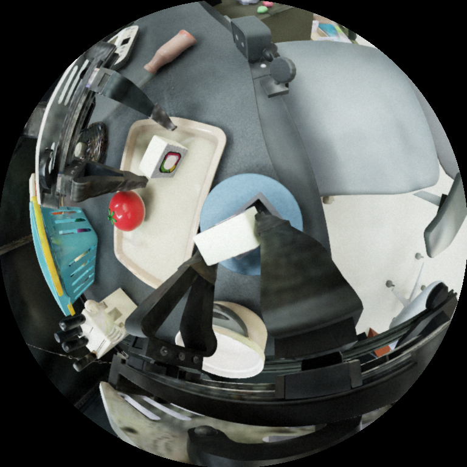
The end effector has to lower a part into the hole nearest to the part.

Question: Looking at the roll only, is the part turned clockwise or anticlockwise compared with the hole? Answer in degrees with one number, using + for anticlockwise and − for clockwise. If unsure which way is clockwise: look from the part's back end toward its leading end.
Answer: -15
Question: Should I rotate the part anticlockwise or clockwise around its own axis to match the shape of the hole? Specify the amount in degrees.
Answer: anticlockwise, 15°
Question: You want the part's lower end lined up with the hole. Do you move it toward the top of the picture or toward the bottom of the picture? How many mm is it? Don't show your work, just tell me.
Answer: down, 1 mm
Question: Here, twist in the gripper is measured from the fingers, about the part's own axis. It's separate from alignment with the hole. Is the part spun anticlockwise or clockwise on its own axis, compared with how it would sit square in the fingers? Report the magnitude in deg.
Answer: clockwise, 1°
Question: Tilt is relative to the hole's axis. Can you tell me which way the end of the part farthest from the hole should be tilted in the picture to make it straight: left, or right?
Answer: Right
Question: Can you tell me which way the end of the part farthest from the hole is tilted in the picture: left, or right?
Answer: Left
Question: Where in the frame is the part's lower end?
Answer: (239, 227)
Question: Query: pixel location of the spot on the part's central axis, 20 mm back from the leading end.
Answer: (231, 235)
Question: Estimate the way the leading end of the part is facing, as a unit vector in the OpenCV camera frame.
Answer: [0.30, -0.27, 0.91]
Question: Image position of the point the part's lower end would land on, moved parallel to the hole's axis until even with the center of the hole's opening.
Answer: (241, 226)
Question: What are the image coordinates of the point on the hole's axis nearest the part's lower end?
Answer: (247, 230)
